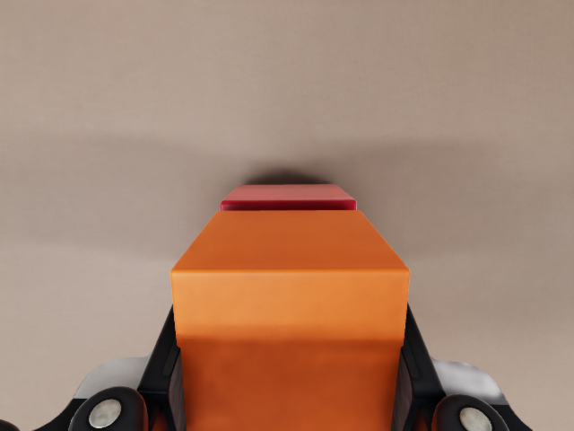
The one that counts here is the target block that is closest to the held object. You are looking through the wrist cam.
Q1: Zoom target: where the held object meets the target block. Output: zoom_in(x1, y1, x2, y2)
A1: zoom_in(130, 100, 410, 380)
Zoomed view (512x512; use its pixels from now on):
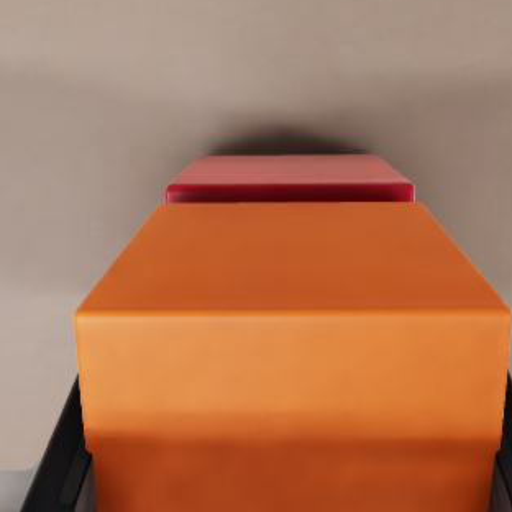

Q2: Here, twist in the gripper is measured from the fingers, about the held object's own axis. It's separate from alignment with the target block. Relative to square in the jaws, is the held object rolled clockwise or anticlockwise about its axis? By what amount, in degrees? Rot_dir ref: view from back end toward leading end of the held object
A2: anticlockwise, 1°

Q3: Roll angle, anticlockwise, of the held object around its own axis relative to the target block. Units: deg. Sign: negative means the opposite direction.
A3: 0

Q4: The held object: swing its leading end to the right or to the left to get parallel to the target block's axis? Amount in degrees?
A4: left, 1°

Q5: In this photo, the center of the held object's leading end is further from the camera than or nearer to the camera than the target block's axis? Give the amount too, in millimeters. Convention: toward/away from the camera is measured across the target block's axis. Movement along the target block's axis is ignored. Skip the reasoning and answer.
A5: further, 3.0 mm

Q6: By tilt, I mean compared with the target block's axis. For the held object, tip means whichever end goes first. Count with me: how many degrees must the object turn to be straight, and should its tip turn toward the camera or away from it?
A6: 3 degrees, away from the camera.

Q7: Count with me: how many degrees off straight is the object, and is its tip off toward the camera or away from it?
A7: 3 degrees, toward the camera.
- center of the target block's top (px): (290, 304)
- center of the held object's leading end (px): (290, 323)
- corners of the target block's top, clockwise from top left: (162, 184), (417, 182), (409, 414), (173, 417)
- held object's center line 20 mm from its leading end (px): (291, 375)
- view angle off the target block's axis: 20°
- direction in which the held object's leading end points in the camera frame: [0.00, -0.26, 0.97]
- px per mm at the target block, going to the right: 5.0
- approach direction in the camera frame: [-0.01, -0.20, 0.98]
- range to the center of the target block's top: 12.7 cm
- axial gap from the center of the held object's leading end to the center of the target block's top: 2.7 mm
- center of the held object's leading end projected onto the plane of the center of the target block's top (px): (290, 318)
